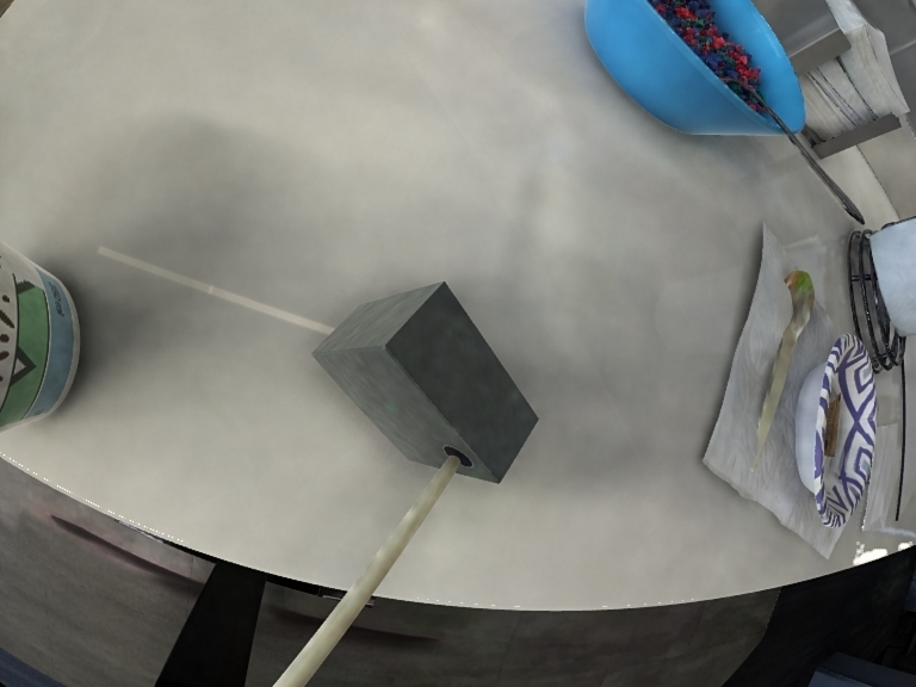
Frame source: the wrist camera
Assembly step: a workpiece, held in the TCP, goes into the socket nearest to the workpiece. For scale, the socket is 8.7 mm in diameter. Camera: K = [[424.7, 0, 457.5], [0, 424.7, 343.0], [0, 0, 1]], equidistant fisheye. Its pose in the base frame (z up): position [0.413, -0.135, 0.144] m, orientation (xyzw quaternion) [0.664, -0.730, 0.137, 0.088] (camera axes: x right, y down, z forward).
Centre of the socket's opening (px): (458, 456)
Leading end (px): (456, 458)
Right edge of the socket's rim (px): (472, 466)
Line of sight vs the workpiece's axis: 62 deg
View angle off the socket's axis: 71 deg
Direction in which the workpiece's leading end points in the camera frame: [0.49, -0.57, 0.66]

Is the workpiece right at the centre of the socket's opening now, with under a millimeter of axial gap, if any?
Yes
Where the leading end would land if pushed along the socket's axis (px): (457, 456)
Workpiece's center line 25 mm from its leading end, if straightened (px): (400, 536)

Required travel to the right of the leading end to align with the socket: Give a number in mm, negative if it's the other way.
0.2

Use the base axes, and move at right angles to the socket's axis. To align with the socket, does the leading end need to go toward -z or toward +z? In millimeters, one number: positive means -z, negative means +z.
0.0

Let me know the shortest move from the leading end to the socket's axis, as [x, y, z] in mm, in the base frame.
[-0.1, -0.1, 0.0]

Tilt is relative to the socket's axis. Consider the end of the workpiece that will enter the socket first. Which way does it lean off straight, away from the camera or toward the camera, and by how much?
Away from the camera, 10°

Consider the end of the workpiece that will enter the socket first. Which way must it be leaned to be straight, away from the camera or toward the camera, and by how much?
Toward the camera, 10°

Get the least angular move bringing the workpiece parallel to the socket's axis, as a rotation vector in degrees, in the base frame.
[-7, -7, 3]
